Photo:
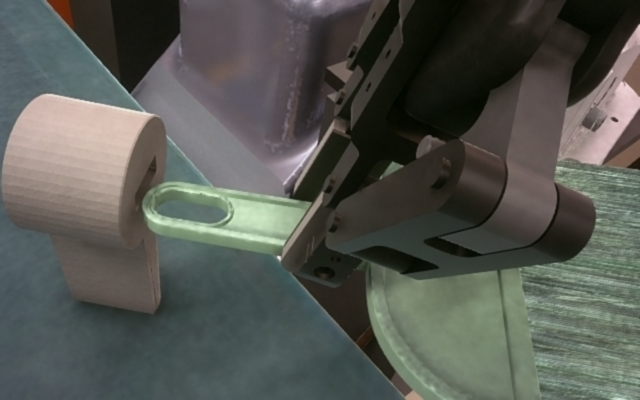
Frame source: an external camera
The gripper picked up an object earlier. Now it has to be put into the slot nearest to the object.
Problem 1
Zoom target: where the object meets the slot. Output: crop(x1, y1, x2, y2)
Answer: crop(80, 60, 390, 370)
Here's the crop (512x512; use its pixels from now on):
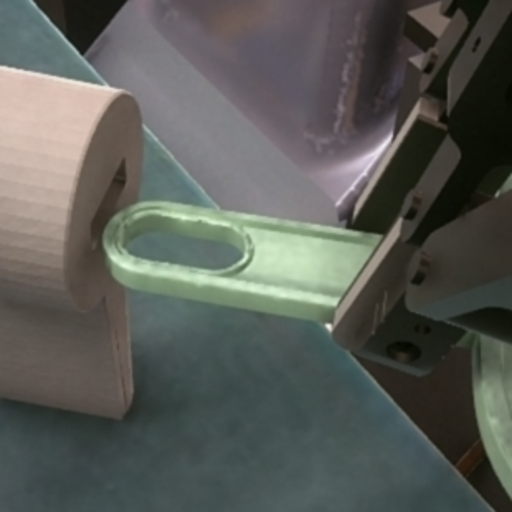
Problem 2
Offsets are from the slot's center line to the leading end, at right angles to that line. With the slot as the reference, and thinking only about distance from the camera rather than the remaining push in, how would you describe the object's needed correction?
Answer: Further from the camera
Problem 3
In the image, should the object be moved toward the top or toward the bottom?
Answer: Top
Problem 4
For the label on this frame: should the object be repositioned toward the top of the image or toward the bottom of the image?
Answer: Top
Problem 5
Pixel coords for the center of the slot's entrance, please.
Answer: (109, 202)
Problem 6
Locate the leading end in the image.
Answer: (105, 237)
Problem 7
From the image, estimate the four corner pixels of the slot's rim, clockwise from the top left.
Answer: (124, 154), (126, 181), (93, 252), (89, 225)
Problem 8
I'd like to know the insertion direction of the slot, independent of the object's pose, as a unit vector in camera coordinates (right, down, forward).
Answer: [-0.98, -0.19, -0.03]
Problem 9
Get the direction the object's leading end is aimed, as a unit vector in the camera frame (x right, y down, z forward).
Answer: [-0.99, -0.17, -0.01]
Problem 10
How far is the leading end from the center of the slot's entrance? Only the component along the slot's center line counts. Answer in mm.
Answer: 3.1 mm
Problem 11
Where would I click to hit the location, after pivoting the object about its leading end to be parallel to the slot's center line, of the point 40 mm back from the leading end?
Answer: (296, 274)
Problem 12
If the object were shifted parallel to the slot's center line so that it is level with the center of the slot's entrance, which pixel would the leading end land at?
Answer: (91, 234)
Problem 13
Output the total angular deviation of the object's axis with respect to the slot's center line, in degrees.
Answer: 2°
